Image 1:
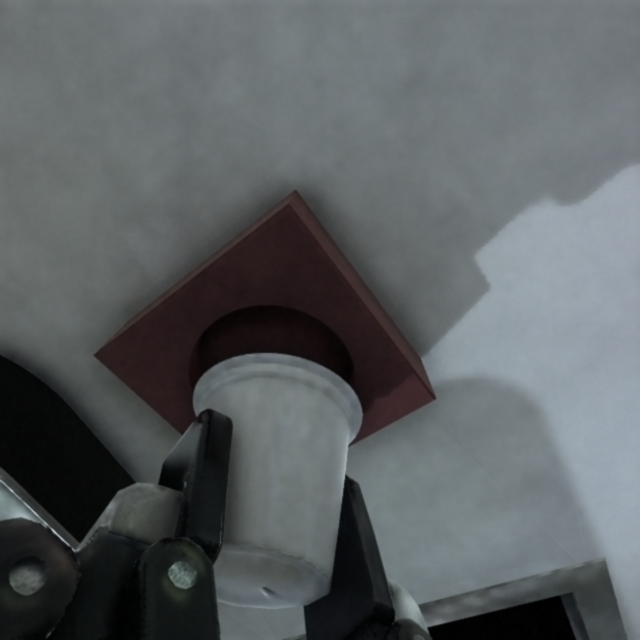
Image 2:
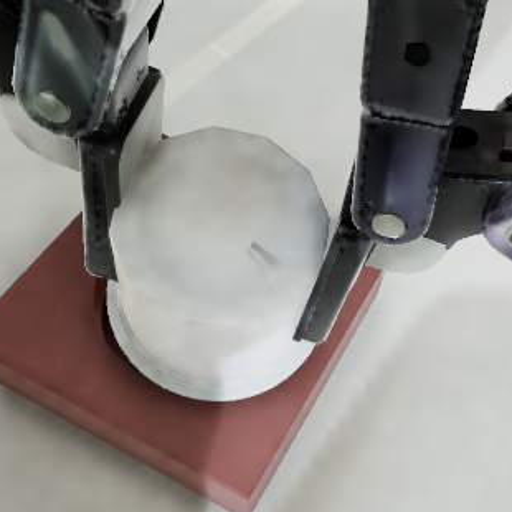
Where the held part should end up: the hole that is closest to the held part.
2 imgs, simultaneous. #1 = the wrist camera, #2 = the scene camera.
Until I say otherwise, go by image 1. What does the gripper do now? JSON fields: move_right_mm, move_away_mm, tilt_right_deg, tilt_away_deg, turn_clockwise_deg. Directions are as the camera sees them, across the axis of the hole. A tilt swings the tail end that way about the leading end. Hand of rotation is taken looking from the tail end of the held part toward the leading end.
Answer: {"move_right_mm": -3.6, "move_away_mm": -5.6, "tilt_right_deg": 0, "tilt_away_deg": -14, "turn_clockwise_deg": 0}
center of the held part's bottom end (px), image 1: (278,410)
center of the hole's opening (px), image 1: (271,381)
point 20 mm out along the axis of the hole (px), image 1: (262,423)
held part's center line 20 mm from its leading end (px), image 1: (267,471)
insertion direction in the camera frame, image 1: [0.02, -0.43, 0.90]
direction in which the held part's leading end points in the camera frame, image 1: [0.07, -0.63, 0.77]
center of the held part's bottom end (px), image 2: (220,295)
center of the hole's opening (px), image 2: (203,291)
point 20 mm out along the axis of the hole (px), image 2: (198,246)
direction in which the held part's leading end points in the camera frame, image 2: [-0.21, 0.24, 0.95]
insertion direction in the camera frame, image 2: [-0.15, 0.46, 0.87]
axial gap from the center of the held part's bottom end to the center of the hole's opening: 6.6 mm
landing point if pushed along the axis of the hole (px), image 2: (221,308)
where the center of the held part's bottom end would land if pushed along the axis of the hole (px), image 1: (280,397)
